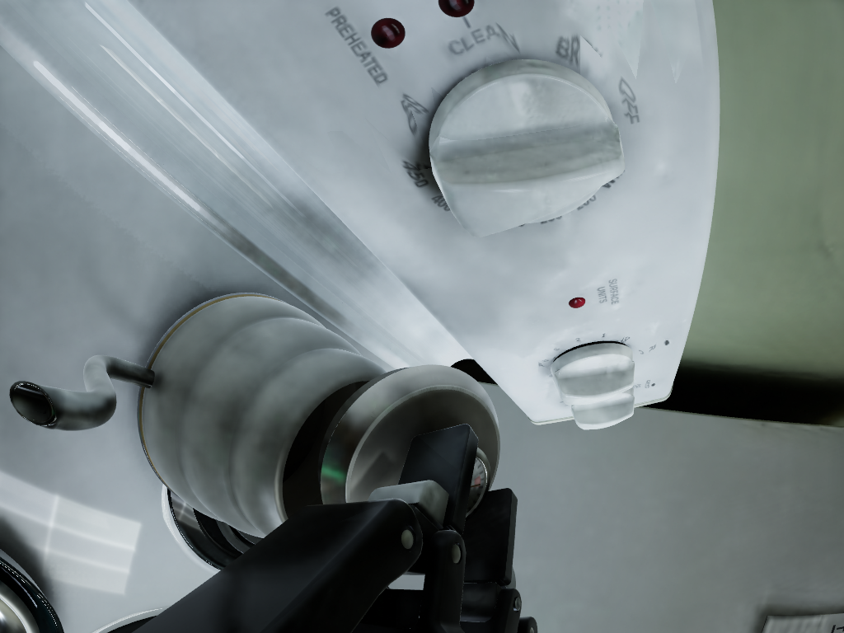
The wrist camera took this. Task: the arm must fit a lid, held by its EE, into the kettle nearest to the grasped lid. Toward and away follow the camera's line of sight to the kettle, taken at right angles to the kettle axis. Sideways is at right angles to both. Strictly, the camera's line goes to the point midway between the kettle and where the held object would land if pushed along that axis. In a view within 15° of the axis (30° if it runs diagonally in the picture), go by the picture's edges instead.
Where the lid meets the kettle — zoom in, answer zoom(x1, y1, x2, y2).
zoom(190, 220, 580, 610)
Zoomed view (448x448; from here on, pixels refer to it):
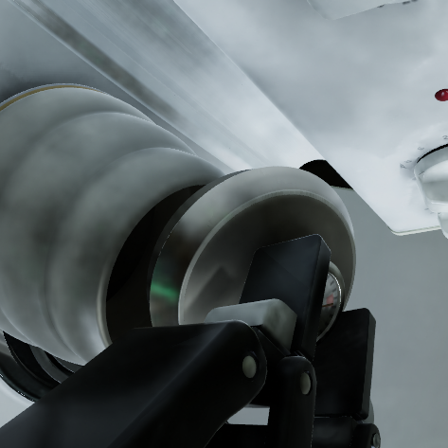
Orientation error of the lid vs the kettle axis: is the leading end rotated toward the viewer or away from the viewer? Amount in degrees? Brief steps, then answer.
If it were straight, the lid would be seen about 58° from end-on
It's seen about 39° from end-on
Its back end leans 58 - 39 = 19° toward the viewer, so its leading end points away from the viewer
Answer: away, 19°
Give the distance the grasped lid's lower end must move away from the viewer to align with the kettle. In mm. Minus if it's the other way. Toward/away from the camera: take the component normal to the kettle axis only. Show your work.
Leading end at (250, 274), kettle at (189, 283)
Gap along the axis ≈ 22.7 mm
Pushed straight in, it lands at (204, 256)
Its miss has a component of 2.9 px away from the viewer
Scale that way ≈ 1.63 px/mm
Offset = 2.9 / 1.63 = 1.8 mm
Answer: -1.8
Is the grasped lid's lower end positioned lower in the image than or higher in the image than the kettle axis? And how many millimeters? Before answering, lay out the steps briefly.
Leading end at (250, 274), kettle at (189, 283)
Gap along the axis ≈ 22.7 mm
Pushed straight in, it lands at (204, 256)
Its miss has a component of 30.2 px toward the top of the picture
Scale that way ≈ 2.53 px/mm
Offset = 30.2 / 2.53 = 11.9 mm
Answer: higher, 11.9 mm
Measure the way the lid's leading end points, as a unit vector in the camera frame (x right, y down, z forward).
[-0.55, -0.05, 0.84]
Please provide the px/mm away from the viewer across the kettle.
1.6
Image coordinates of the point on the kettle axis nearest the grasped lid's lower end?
(235, 303)
